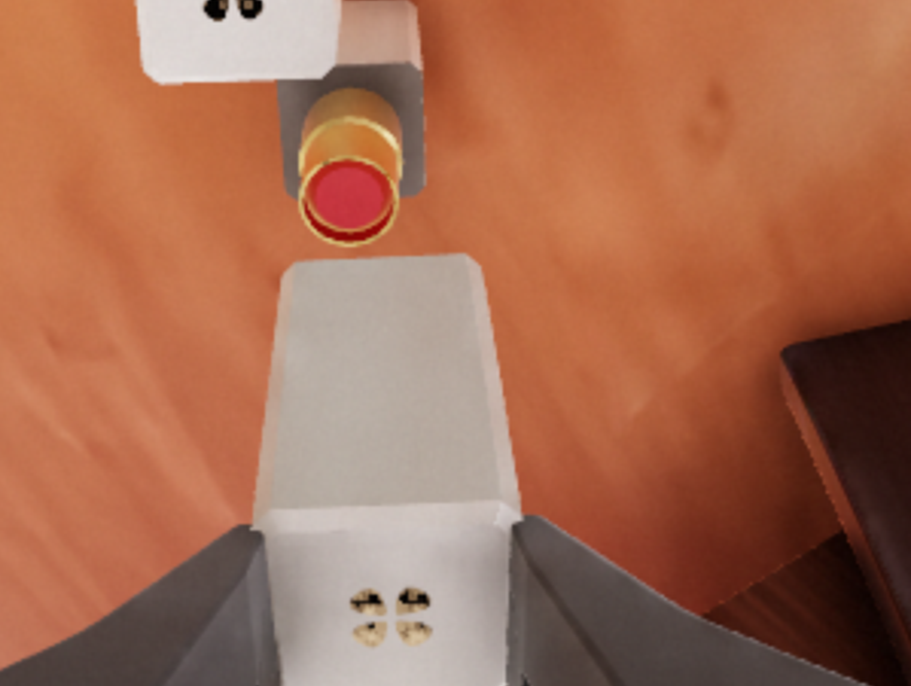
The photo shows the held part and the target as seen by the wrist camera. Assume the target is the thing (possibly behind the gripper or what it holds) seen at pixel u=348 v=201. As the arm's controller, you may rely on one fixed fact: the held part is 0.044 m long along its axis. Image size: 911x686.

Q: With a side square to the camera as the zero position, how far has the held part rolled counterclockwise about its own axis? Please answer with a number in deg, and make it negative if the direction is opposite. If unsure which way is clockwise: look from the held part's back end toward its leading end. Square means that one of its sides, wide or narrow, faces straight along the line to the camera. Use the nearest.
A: 1

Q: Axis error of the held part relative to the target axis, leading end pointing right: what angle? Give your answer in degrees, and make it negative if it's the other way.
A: 0

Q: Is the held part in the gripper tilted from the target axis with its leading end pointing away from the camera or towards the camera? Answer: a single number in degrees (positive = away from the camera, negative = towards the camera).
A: 1

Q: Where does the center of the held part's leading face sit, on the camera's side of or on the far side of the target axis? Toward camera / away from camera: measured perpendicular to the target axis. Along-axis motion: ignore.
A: Far side

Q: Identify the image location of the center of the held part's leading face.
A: x=385, y=344

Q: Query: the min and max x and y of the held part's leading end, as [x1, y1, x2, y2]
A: [280, 253, 482, 428]

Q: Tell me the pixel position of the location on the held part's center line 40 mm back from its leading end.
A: x=390, y=586

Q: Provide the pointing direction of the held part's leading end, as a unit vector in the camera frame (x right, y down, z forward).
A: [0.01, -0.48, 0.88]

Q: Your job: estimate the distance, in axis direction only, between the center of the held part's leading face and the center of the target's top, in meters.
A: 0.0323 m

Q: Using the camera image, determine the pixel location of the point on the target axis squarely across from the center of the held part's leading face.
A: x=342, y=328

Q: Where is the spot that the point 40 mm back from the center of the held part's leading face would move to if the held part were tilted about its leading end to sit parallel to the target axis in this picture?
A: x=387, y=592

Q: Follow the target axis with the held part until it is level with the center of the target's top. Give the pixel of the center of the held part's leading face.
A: x=383, y=215
